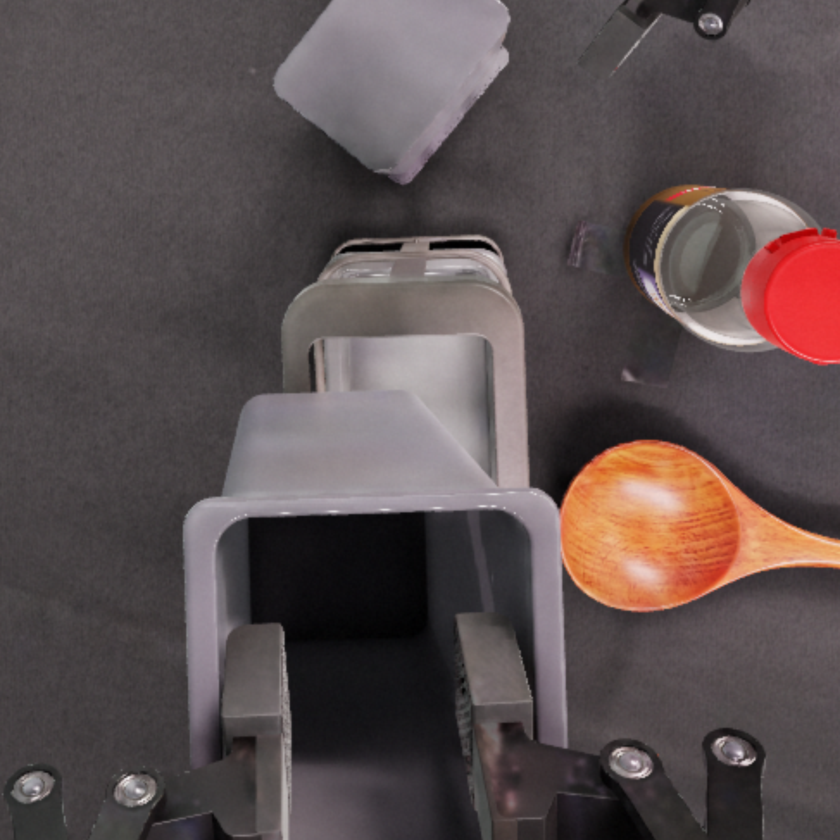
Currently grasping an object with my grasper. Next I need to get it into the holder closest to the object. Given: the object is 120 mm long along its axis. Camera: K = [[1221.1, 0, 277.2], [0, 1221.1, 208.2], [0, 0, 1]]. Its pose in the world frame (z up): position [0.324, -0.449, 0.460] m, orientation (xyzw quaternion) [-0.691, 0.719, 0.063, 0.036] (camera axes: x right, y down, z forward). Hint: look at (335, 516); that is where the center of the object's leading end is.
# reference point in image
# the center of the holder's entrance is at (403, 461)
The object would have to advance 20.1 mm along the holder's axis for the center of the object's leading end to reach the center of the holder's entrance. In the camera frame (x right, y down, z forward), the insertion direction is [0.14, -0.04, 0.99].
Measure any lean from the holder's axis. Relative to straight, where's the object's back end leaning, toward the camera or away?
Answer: It's leaning toward the camera.
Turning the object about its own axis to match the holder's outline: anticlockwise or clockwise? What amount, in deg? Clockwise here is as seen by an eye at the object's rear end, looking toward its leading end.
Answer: 0°
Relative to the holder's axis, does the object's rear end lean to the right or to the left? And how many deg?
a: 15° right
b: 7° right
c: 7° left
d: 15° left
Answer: b
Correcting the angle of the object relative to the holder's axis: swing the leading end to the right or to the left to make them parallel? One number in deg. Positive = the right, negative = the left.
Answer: +7
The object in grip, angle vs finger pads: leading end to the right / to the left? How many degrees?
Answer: left, 2°
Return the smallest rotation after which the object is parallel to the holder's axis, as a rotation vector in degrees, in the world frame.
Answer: [-8, -3, 0]
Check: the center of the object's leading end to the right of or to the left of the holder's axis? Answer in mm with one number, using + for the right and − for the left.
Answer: -12.6
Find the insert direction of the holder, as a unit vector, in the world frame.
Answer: [0.00, 0.00, -1.00]
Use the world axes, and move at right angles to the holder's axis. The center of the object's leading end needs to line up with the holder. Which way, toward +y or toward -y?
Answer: -y
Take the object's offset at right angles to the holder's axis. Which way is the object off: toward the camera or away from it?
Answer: Away from the camera, 11.7 mm.
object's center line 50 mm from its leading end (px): (348, 579)
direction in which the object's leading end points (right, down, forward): [0.00, 0.01, 1.00]
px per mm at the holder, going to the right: 4.1
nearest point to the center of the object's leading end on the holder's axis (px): (400, 482)
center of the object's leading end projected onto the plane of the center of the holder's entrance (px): (343, 493)
